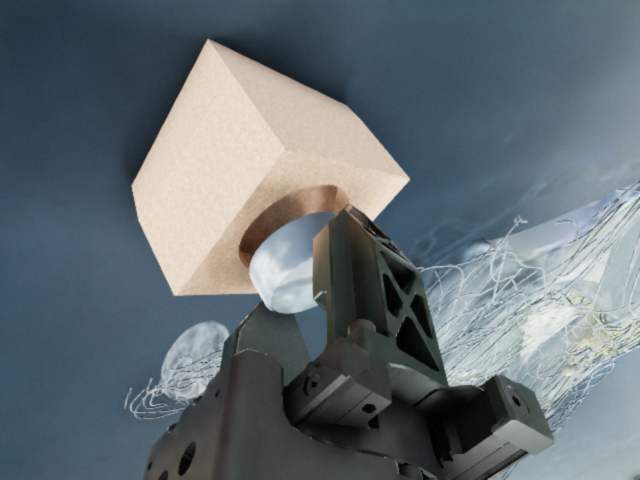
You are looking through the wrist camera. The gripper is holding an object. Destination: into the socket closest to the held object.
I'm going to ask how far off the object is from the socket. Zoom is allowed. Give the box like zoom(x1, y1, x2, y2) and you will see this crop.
zoom(200, 110, 430, 340)
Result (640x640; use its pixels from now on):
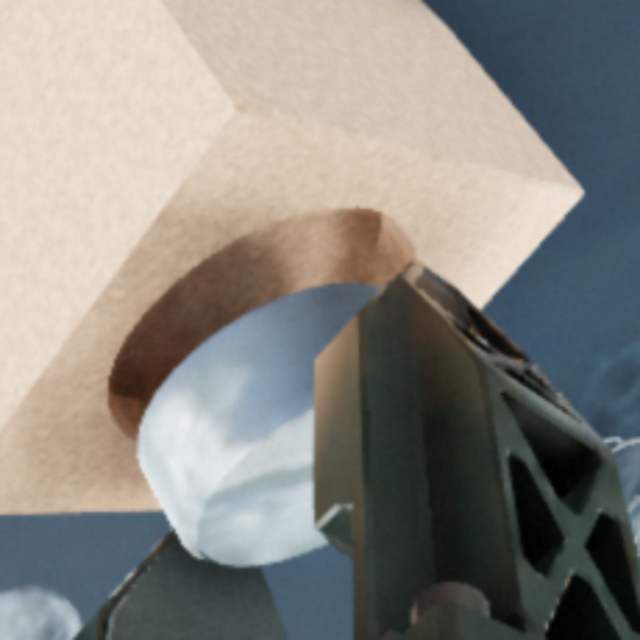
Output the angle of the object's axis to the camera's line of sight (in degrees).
61
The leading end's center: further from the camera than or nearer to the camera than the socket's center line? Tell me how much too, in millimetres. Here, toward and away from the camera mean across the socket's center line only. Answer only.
6.1 mm further
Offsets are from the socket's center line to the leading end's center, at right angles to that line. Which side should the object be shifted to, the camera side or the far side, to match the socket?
The camera side, 6.1 mm.
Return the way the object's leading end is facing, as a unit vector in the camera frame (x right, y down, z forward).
[-0.48, -0.74, 0.48]
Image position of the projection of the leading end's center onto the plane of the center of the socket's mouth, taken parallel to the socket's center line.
x=263, y=367
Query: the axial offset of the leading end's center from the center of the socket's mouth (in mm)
3.3
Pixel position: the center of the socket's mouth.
x=266, y=335
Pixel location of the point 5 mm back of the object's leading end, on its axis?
x=296, y=420
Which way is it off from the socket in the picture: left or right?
Left
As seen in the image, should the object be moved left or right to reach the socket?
Right
